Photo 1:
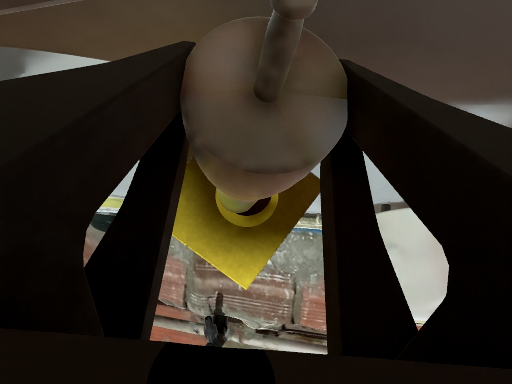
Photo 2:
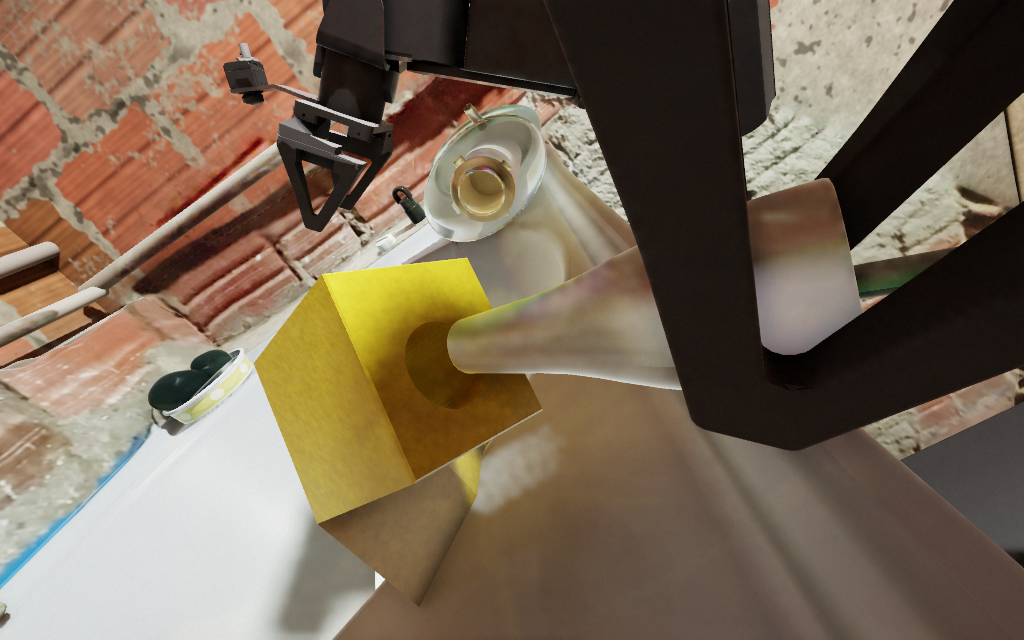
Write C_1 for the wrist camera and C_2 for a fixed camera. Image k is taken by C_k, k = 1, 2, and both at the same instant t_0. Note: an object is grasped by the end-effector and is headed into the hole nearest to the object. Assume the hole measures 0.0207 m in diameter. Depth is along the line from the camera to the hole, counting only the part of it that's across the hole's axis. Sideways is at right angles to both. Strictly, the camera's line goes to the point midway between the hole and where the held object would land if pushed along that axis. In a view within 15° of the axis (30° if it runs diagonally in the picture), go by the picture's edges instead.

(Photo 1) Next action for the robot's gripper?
Tilt the object's tail end 5° to the left and 19° toward the bottom of the picture, pivoting on its leading end. Shift the object 3.2 mm to the right. Then slide it straight in.
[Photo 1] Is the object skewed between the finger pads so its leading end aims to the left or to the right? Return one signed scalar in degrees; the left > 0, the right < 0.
2
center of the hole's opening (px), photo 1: [246, 195]
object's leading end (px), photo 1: [237, 195]
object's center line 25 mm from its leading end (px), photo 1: [243, 171]
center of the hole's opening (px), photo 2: [447, 363]
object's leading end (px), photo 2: [464, 346]
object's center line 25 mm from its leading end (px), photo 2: [564, 330]
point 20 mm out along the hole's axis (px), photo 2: [503, 325]
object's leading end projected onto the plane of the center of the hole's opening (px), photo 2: [453, 354]
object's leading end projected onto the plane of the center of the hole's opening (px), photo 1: [237, 194]
